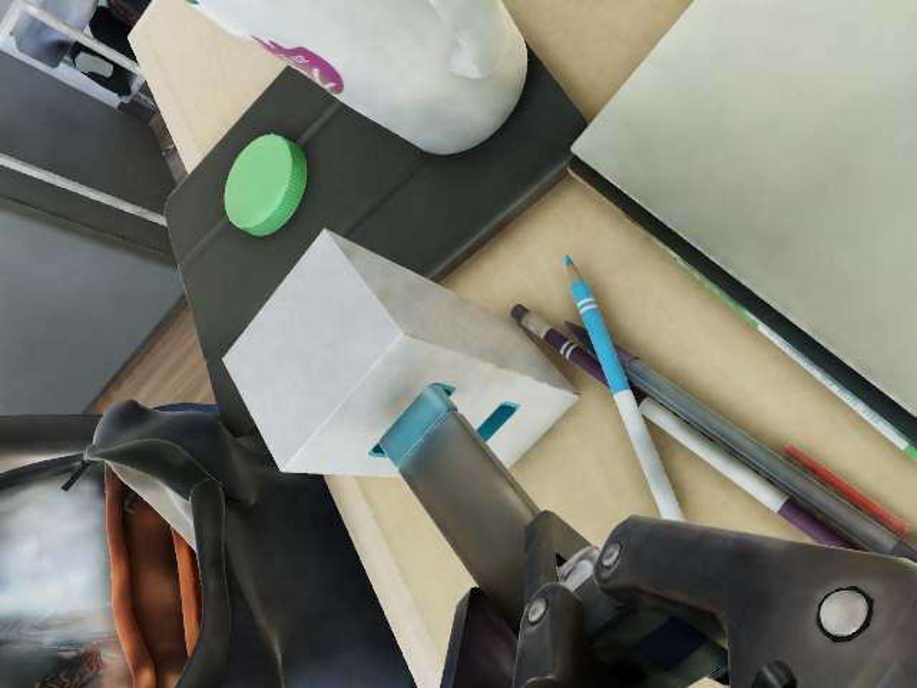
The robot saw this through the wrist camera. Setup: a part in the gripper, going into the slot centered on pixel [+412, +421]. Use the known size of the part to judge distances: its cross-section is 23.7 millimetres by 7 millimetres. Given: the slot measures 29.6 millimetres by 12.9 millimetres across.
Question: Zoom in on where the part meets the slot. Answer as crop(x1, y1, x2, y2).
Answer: crop(260, 220, 660, 620)
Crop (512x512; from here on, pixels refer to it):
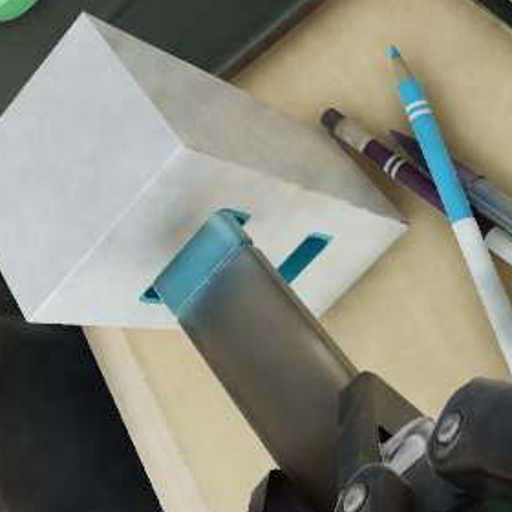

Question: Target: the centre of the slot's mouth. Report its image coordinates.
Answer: (195, 258)

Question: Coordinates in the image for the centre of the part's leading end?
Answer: (189, 247)

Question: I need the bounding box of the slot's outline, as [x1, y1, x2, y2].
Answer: [140, 211, 248, 300]

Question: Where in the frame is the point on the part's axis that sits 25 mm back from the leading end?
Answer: (253, 332)

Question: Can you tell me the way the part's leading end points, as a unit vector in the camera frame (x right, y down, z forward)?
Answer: [-0.57, -0.65, 0.50]

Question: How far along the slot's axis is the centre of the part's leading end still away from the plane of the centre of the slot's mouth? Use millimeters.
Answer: 6.1 mm

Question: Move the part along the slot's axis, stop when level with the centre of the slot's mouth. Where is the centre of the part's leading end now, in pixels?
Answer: (176, 228)

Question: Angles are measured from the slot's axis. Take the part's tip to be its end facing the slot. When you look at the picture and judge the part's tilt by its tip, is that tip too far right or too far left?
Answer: The tip is too far left.

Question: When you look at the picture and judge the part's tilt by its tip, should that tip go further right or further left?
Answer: The tip should go further right.

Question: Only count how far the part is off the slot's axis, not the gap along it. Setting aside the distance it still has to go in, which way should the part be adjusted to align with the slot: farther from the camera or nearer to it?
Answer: Farther

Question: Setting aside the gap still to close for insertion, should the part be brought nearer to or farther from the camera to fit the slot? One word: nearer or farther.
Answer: farther

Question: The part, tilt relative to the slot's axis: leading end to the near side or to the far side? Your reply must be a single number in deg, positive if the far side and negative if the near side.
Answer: 0
